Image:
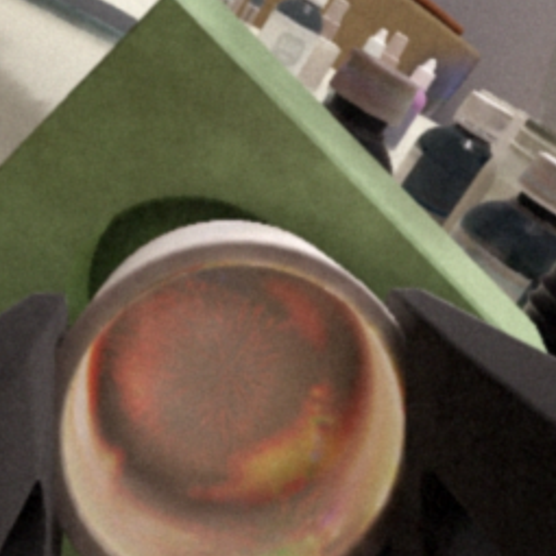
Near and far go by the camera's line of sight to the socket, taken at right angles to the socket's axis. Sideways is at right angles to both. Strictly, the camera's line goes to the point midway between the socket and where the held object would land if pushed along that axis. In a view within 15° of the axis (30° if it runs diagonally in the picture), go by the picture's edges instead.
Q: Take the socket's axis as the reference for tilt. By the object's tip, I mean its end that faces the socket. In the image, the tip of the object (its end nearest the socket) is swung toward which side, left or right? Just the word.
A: left

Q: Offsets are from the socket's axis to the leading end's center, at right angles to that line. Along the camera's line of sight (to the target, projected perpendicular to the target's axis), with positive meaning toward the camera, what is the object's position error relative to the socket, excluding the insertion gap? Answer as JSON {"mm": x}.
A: {"mm": 6.5}

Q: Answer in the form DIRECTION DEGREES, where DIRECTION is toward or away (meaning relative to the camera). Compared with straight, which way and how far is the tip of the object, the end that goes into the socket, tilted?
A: away 11

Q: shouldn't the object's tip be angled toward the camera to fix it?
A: yes

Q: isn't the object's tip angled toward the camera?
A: no

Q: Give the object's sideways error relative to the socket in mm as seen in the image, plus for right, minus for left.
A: +5.2 mm
